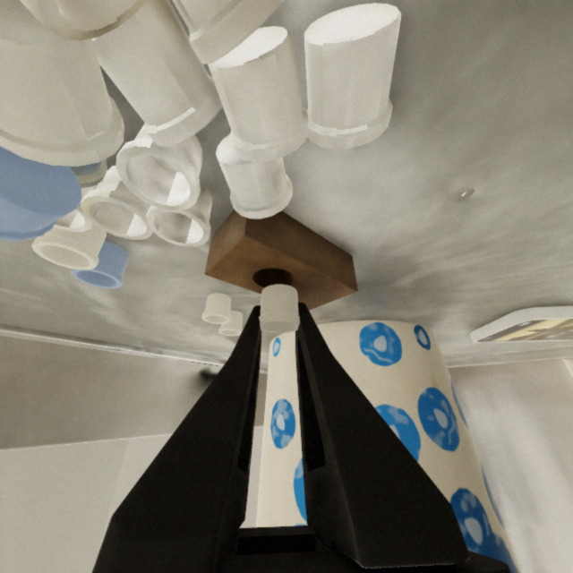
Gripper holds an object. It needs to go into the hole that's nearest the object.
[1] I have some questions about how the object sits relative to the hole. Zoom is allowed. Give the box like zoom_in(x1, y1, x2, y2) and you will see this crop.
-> zoom_in(230, 250, 330, 350)
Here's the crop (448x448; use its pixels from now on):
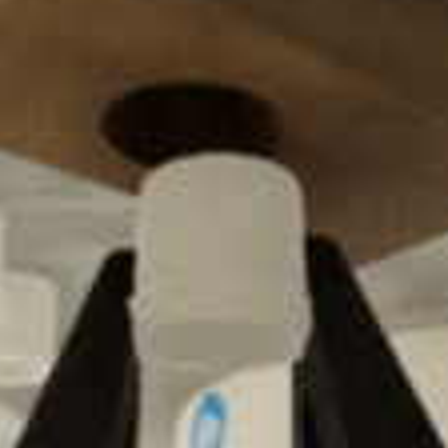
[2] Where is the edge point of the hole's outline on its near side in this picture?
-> [193, 80]
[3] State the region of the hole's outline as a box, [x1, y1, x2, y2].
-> [101, 81, 285, 173]
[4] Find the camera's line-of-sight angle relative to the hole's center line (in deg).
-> 60
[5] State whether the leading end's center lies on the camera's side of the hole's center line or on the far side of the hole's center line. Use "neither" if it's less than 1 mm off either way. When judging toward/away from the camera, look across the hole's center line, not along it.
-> Far side
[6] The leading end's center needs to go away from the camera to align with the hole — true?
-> No
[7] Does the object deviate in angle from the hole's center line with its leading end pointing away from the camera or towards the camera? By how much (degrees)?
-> 0 degrees
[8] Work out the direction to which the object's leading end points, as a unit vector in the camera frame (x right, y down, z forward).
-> [-0.01, -0.88, 0.47]
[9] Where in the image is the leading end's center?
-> [221, 189]
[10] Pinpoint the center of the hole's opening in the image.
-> [193, 131]
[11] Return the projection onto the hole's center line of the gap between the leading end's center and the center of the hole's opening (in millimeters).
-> 1.8
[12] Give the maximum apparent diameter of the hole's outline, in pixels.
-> 184
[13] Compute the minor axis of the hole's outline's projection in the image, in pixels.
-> 92
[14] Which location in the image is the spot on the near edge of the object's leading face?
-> [223, 150]
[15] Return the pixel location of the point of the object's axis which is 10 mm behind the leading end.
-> [220, 278]
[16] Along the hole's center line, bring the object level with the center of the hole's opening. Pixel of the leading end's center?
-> [221, 173]
